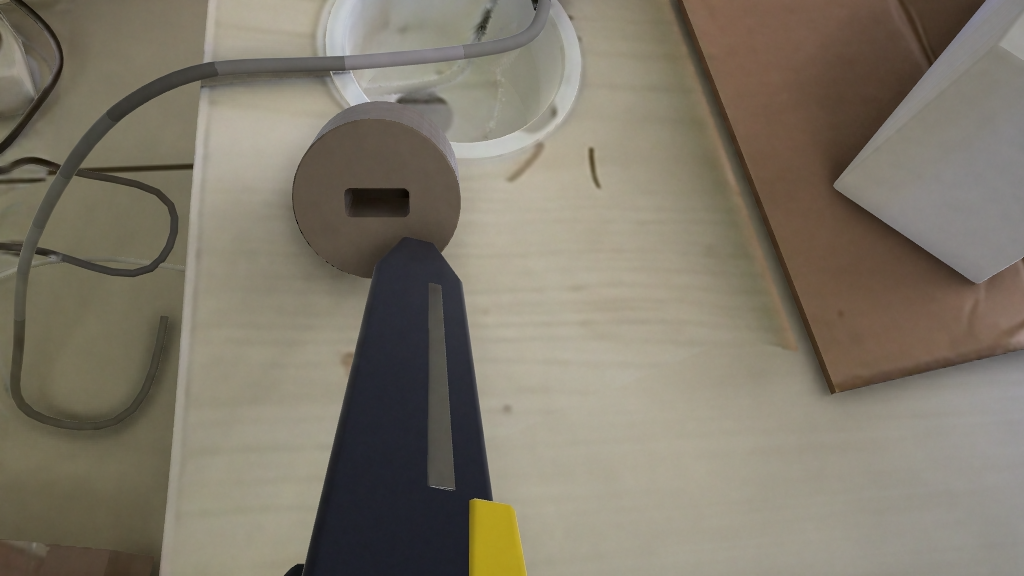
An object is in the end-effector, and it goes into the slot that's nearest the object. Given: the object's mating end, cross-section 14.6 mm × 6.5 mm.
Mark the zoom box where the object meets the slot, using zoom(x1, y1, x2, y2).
zoom(270, 100, 500, 330)
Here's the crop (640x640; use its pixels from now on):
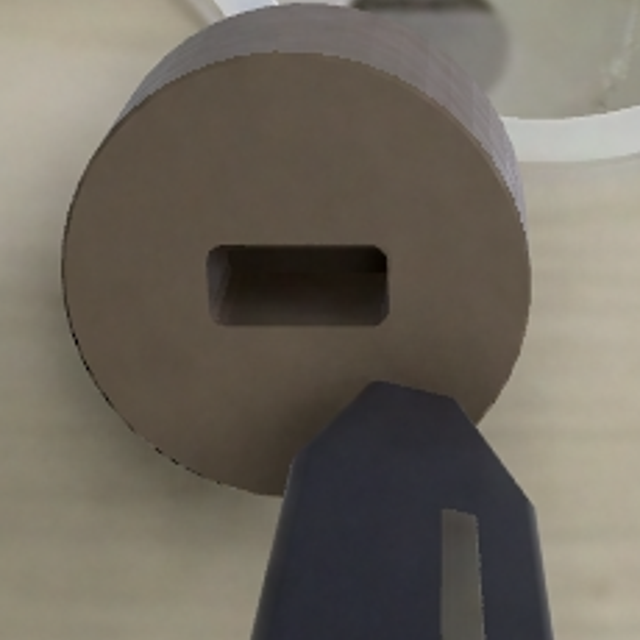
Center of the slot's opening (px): [298, 286]
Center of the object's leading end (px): [412, 401]
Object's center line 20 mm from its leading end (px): [407, 493]
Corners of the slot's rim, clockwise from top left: [205, 245], [387, 245], [389, 326], [209, 326]
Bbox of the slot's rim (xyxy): [205, 245, 389, 326]
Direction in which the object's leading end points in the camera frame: [-0.09, -0.40, 0.91]
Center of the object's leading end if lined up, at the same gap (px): [294, 302]
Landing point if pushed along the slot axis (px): [413, 384]
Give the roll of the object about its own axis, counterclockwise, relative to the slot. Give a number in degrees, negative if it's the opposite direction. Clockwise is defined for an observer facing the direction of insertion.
-14.6
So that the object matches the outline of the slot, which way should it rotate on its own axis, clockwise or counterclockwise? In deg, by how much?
14.6 degrees counterclockwise
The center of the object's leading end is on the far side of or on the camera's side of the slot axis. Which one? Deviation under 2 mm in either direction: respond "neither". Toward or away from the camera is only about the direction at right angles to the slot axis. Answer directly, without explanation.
Far side
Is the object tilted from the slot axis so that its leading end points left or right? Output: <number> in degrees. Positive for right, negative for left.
-0.5
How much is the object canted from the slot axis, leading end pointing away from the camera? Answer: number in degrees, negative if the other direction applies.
-1.0
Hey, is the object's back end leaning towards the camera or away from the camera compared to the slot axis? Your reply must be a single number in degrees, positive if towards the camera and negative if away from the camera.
-1.0
